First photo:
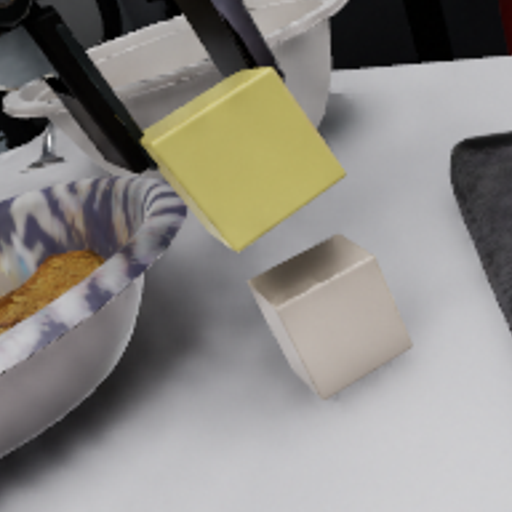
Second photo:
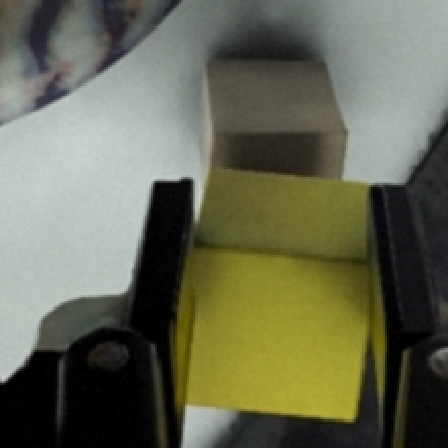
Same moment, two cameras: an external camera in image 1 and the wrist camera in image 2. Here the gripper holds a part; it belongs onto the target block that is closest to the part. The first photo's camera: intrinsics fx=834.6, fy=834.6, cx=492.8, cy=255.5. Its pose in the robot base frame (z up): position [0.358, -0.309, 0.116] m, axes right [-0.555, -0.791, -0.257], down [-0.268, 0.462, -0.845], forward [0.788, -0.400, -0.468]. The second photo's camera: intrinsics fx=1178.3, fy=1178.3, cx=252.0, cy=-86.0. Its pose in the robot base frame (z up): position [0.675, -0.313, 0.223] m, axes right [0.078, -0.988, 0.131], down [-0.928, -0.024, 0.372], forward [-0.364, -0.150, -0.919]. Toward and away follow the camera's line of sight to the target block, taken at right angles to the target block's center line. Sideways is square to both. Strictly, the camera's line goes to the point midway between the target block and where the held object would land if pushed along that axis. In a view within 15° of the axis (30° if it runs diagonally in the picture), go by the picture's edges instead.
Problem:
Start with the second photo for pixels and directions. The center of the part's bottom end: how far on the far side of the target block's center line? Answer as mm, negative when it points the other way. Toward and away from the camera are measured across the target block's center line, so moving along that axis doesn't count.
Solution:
+1.3
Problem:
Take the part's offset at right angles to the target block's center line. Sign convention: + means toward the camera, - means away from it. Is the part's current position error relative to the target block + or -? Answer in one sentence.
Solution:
The error is -.
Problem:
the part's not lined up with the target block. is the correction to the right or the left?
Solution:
to the right
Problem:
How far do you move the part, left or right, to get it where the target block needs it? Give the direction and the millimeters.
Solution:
2.2 mm right
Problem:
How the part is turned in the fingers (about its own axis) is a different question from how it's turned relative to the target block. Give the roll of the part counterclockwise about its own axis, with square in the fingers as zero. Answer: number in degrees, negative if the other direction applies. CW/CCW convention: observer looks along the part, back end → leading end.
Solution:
-6
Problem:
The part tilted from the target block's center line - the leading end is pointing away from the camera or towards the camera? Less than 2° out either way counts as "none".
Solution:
away
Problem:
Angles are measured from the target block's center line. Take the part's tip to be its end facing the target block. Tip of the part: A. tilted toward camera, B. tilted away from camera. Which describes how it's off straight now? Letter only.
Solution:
B
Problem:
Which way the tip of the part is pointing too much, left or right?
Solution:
It points too much to the right.
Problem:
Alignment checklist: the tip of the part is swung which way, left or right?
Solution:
right
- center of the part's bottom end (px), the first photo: (277, 206)
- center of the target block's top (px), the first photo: (309, 267)
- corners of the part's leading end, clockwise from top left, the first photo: (210, 235), (310, 166), (349, 175), (237, 255)
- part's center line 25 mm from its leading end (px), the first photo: (212, 113)
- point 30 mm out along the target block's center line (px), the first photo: (261, 156)
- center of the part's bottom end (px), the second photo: (281, 246)
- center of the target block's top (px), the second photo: (276, 180)
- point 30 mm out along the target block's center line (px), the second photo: (302, 280)
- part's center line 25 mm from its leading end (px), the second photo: (281, 324)
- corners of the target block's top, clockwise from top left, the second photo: (211, 132), (350, 131), (338, 225), (204, 227)
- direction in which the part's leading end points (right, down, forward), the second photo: [0.02, -0.23, 0.97]
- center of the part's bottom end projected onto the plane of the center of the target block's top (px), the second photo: (267, 188)
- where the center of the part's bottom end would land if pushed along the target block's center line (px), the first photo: (305, 272)
